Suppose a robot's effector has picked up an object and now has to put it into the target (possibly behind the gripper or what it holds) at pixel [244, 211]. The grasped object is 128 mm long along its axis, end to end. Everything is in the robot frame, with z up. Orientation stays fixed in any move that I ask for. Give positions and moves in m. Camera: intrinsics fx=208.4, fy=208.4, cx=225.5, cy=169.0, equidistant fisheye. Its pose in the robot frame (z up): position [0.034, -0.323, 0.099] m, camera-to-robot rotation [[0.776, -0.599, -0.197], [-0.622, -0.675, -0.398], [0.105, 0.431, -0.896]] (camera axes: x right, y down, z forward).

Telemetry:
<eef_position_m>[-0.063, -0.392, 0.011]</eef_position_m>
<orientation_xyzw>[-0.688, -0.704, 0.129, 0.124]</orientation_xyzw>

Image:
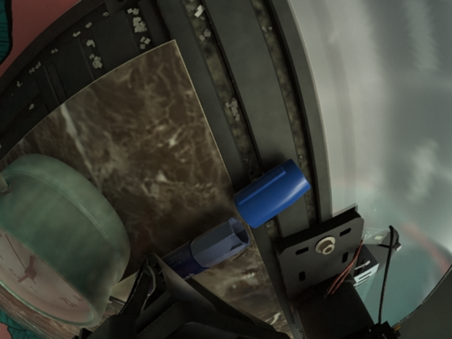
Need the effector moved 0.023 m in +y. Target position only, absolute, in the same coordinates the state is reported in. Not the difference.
[-0.063, -0.369, 0.011]
